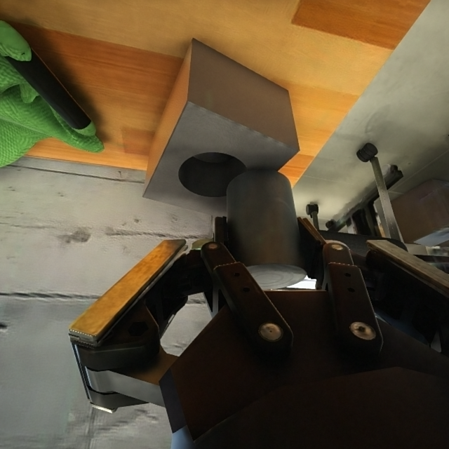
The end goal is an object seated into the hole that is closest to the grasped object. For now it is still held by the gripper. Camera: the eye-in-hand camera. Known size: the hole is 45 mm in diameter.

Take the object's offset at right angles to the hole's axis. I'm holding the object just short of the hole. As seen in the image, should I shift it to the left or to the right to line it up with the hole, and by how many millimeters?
To the left, 29 mm
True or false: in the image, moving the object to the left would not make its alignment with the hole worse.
True
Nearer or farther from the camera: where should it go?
nearer
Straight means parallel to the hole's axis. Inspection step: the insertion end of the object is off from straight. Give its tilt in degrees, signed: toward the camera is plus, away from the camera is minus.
-2°
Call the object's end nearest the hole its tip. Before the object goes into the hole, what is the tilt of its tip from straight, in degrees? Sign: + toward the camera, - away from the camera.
-2°
